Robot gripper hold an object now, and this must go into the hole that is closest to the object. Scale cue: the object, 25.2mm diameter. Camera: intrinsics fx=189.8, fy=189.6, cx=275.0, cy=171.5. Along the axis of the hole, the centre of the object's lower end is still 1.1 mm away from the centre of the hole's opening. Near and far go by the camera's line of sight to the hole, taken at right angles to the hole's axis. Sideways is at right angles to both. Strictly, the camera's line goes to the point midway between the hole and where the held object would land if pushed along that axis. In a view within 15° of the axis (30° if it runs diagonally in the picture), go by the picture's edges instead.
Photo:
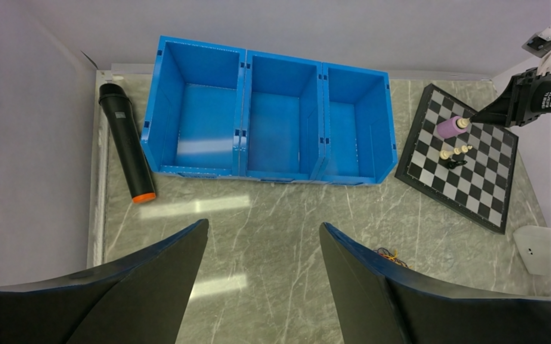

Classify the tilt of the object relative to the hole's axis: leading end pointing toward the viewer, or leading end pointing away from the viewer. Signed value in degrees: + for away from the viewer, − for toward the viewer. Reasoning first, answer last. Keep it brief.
If it were straight, the object would be seen about 59° from end-on
It's seen about 56° from end-on
Its back end leans 59 - 56 = 3° toward the viewer, so its leading end points away from the viewer
Final answer: 3
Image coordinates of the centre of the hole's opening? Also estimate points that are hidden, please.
(460, 124)
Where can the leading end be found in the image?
(461, 123)
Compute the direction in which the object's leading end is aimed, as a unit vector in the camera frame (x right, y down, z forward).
[-0.12, 0.20, 0.97]
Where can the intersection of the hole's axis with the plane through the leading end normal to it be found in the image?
(460, 123)
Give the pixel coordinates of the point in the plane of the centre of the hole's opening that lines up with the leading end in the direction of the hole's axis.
(460, 123)
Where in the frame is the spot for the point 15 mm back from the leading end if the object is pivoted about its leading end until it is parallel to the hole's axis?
(468, 120)
